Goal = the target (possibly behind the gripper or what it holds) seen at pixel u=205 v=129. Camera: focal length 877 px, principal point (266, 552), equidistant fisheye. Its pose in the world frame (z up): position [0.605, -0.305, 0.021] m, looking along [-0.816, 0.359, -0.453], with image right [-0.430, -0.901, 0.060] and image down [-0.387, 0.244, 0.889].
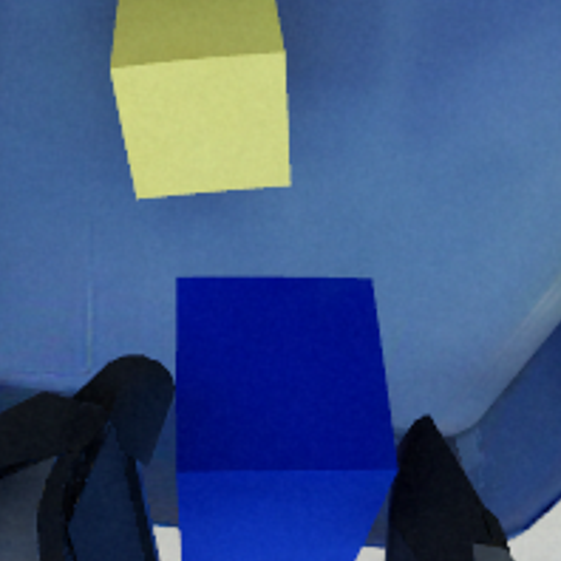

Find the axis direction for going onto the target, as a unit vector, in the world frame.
[0.00, 0.00, -1.00]
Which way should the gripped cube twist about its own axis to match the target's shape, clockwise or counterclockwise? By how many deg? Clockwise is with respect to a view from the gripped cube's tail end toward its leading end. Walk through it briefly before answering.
Across its leading end, its midline runs from (178, 349) to (352, 348)
Matched to the target, that would run from (178, 354) to (353, 343)
So it's rolled about 6° clockwise
Answer: counterclockwise, 6°
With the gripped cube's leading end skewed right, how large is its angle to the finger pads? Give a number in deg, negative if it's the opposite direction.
-1
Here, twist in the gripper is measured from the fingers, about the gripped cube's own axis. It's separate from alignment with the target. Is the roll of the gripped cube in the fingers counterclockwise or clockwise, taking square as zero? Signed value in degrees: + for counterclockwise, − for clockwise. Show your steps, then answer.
Across its leading end, its midline runs from (178, 349) to (352, 348)
Square in the fingers, that would run from (179, 354) to (353, 343)
So it's rolled about 7° clockwise
Answer: -7
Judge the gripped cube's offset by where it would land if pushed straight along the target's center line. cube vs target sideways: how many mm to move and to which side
7.7 mm, left
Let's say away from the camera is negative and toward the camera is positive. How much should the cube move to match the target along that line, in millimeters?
+16.5 mm
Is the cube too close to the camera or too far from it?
Too far
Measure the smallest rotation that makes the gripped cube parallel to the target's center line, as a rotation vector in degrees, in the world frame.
[3, 5, 0]
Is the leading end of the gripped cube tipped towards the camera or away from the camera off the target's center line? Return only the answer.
towards
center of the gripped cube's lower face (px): (266, 348)
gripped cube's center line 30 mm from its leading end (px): (276, 527)
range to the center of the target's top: 15.2 cm
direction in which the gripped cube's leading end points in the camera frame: [-0.05, -0.93, 0.36]
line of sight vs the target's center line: 35°
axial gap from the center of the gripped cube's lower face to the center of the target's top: 35.8 mm
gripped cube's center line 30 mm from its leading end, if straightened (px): (279, 517)
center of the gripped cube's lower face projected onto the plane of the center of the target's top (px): (254, 200)
